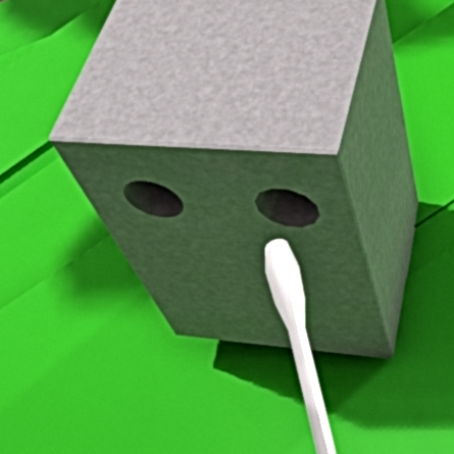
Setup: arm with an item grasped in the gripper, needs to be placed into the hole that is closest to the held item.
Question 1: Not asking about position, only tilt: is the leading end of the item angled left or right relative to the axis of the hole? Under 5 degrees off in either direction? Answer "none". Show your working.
Leading end at (275, 239)
30 mm back along its center line: (319, 423)
If it were straight, that would be at (221, 429)
The difference has a component of 91.4 px right
At about 7.64 px/mm, that's 91.4 / 7.64 = 12.0 mm
Its back end leans asin(12.0 / 30) = 24° that way, so its leading end points left
Final answer: left

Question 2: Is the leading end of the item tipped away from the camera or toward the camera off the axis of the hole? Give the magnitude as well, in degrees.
9 degrees away

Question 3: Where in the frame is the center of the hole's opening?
(287, 208)

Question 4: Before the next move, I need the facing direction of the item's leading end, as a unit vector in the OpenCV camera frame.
[-0.22, -0.75, 0.62]

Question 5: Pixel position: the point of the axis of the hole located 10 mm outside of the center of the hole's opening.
(272, 263)

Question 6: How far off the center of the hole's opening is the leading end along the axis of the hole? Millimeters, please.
6.2 mm

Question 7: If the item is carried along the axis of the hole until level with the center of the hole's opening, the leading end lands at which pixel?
(284, 206)
